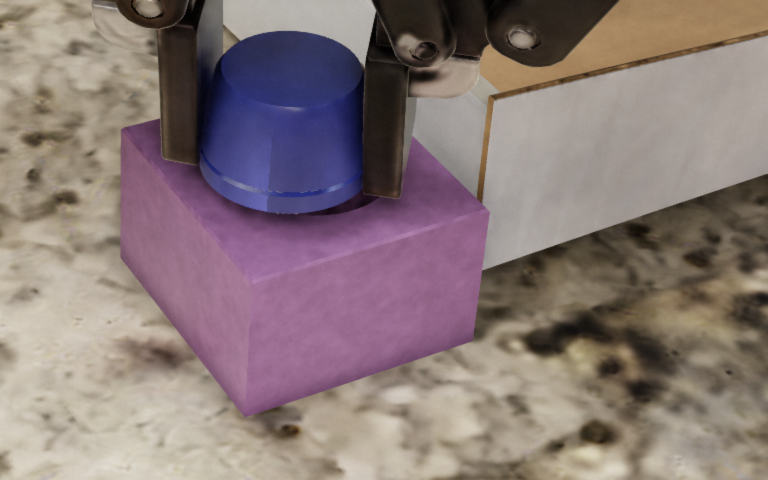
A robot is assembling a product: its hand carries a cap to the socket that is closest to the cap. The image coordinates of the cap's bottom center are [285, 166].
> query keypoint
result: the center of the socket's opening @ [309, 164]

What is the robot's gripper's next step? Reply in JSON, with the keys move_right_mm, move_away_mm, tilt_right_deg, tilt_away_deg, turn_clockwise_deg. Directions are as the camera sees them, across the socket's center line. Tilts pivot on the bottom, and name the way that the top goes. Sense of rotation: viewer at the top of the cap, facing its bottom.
{"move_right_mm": 4.4, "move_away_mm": 11.8, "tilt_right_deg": 0, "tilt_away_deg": 1, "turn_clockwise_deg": 0}

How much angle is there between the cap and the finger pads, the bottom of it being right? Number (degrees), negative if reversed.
+1

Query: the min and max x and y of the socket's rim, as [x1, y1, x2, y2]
[223, 117, 394, 215]

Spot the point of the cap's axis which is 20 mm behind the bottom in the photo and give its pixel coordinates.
[290, 75]

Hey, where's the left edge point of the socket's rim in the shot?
[222, 159]

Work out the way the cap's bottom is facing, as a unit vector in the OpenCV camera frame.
[-0.07, 0.79, 0.61]

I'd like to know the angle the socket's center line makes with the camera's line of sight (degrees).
55°

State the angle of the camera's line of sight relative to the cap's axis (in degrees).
54°

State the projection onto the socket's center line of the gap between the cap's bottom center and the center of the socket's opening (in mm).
7.6 mm

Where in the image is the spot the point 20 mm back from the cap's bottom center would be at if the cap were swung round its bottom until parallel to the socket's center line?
[291, 74]

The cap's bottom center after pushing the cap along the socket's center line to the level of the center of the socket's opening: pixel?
[283, 199]

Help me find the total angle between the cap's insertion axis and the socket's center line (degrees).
1°
